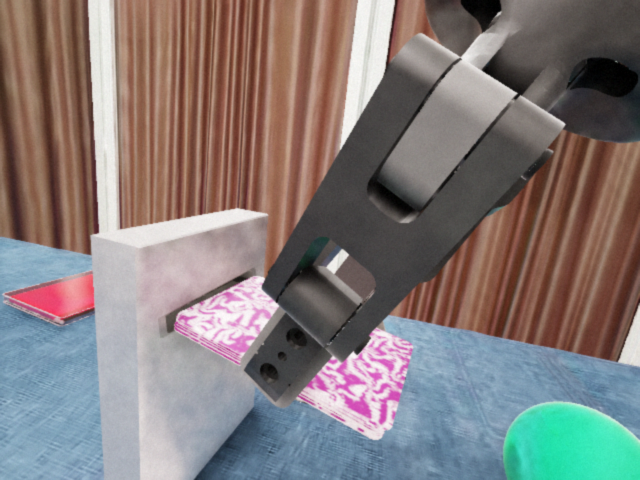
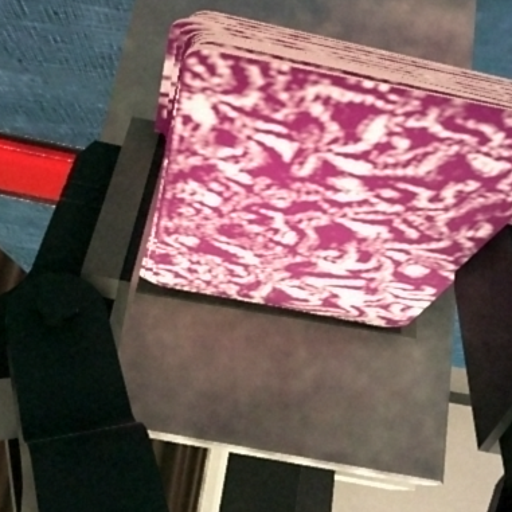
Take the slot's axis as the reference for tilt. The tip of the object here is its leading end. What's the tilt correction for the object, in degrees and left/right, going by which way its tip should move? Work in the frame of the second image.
4.2° right
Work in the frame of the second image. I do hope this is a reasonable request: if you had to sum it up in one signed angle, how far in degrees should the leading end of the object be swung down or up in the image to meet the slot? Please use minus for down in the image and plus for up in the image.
+7.6°
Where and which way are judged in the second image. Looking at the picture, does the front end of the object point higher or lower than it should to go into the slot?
lower
